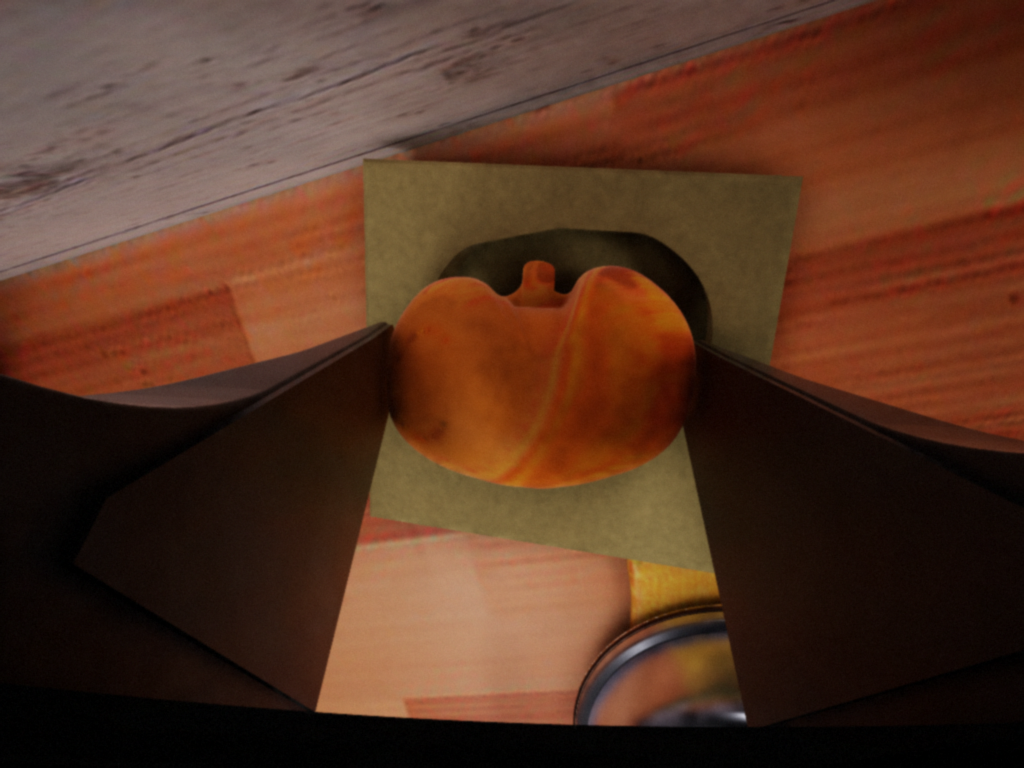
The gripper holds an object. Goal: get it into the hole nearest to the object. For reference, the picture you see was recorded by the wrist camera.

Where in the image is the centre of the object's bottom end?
[537, 372]
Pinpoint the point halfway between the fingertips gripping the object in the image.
[538, 347]
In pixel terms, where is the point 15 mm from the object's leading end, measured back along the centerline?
[542, 388]
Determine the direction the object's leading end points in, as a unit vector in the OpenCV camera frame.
[-0.01, -0.23, 0.97]
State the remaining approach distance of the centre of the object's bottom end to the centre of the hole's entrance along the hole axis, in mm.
Unclear when looking along the axis: about 2 to 18 mm. A look from the side would settle it.
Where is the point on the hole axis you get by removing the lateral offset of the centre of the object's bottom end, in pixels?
[555, 348]
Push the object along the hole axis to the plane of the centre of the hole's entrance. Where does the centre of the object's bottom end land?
[544, 362]
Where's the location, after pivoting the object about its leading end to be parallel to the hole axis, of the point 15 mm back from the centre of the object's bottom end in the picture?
[523, 391]
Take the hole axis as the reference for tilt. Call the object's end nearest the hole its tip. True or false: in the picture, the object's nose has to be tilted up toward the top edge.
True
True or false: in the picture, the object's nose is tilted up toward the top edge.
False
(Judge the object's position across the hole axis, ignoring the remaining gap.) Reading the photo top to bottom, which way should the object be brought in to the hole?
Toward the top
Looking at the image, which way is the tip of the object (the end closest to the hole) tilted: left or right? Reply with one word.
left
